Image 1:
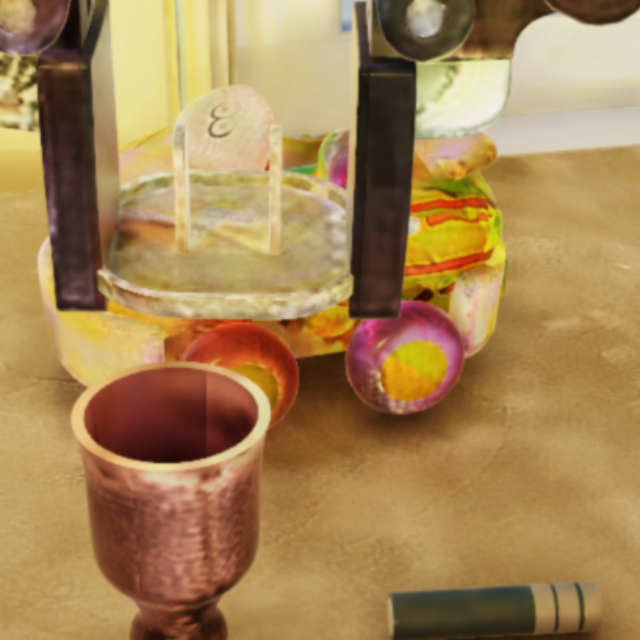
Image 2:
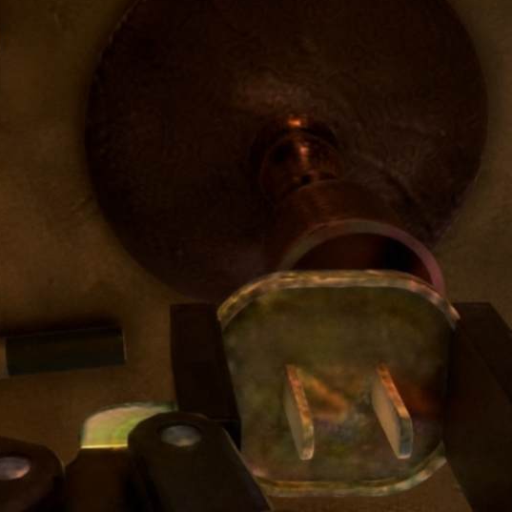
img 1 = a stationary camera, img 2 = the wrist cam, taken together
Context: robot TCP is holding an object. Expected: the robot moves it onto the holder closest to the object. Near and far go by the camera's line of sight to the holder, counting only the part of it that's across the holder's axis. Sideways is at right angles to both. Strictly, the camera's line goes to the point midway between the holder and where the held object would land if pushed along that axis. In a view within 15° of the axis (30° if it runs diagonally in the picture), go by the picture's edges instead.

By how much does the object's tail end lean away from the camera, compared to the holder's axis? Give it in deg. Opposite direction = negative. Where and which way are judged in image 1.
-5

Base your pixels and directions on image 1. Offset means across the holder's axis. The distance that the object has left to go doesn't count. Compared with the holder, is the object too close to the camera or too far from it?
Too close
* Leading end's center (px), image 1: (229, 251)
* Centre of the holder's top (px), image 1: (171, 412)
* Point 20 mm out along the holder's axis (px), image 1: (166, 294)
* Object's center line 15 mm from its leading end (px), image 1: (228, 155)
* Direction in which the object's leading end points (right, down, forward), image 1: [-0.01, 0.82, 0.58]
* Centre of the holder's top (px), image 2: (356, 304)
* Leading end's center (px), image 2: (331, 380)
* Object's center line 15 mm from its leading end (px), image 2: (351, 429)
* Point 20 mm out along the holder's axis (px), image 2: (382, 363)
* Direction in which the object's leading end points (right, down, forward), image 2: [0.00, -0.30, 0.96]
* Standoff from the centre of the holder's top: 28 mm
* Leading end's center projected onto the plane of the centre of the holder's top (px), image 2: (301, 294)
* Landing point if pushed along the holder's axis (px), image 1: (232, 421)

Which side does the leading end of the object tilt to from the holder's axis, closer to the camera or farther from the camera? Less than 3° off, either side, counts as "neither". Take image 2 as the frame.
Farther
